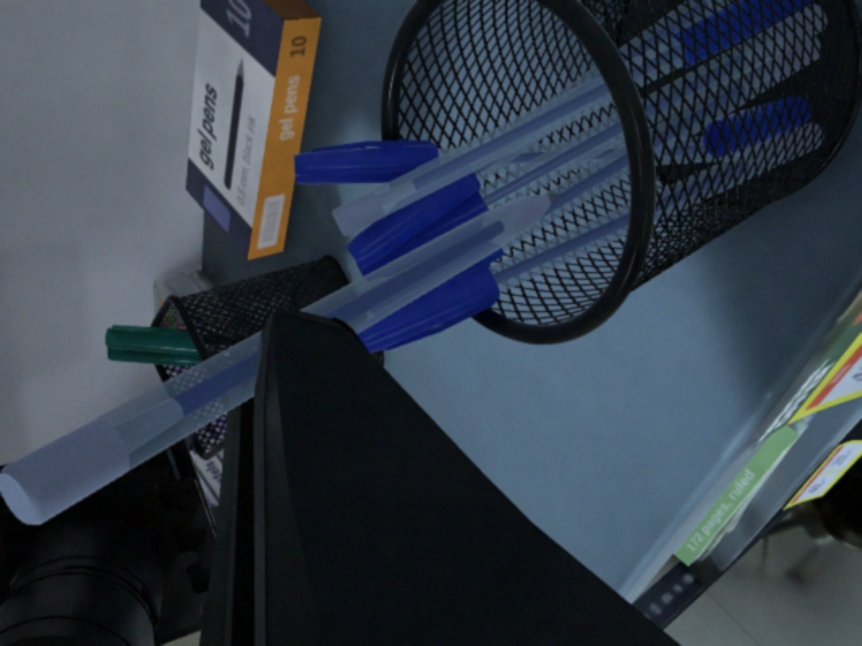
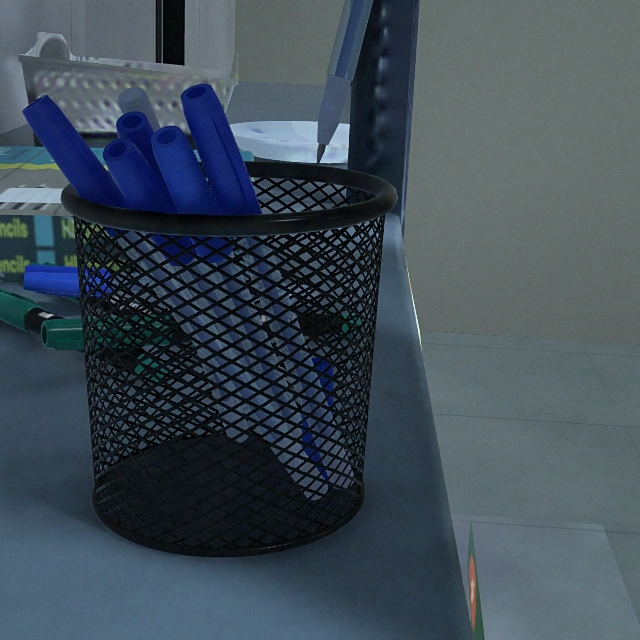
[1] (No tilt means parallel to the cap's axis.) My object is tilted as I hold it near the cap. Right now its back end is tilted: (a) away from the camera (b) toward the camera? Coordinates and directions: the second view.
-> a
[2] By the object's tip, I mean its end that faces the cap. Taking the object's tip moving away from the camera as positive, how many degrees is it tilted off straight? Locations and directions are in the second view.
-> -7.4°
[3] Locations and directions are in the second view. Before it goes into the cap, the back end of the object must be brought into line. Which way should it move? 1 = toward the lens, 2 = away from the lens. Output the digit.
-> 1
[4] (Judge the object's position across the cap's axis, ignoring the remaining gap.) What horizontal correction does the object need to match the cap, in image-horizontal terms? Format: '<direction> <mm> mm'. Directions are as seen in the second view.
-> right 1 mm
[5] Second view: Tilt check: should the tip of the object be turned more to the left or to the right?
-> right
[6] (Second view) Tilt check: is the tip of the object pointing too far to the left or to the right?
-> left
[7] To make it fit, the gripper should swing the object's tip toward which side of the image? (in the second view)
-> Right
